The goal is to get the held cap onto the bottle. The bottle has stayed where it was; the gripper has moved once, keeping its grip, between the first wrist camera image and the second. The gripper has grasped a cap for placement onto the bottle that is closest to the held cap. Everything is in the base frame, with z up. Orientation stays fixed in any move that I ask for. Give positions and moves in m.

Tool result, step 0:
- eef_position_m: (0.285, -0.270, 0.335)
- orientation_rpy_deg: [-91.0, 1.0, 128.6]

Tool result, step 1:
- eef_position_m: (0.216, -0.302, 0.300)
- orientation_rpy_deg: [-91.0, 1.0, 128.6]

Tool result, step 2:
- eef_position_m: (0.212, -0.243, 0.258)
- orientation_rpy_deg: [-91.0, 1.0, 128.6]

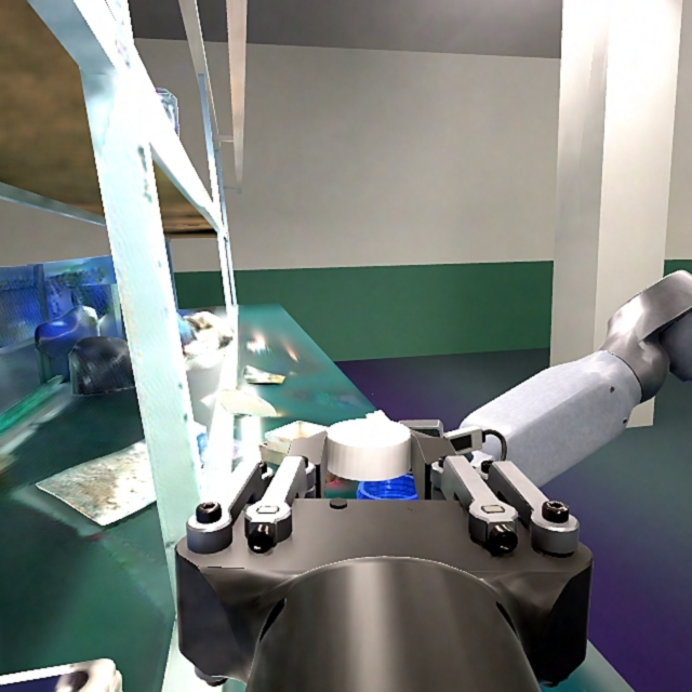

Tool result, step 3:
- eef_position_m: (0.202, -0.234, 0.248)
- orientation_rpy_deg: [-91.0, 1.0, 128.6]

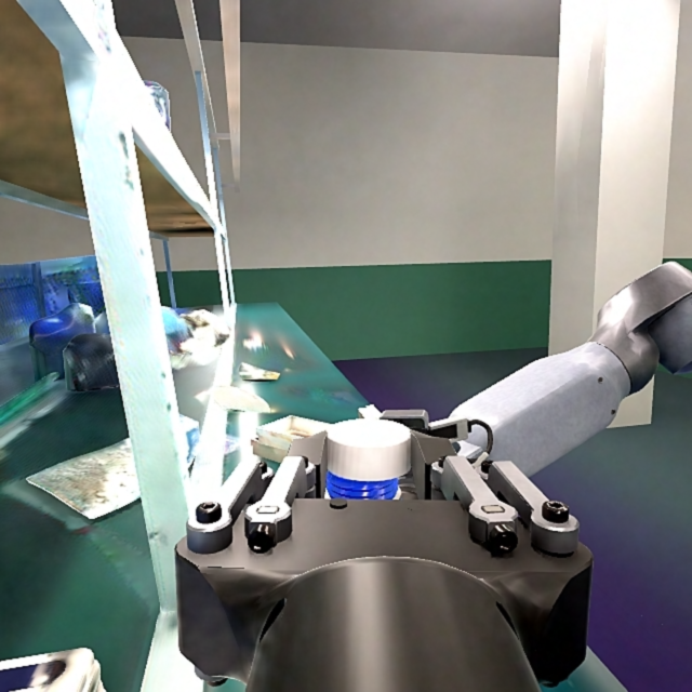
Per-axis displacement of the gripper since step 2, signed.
(-0.010, 0.009, -0.010)
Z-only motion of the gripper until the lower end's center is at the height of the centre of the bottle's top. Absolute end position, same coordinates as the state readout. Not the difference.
(0.202, -0.234, 0.244)
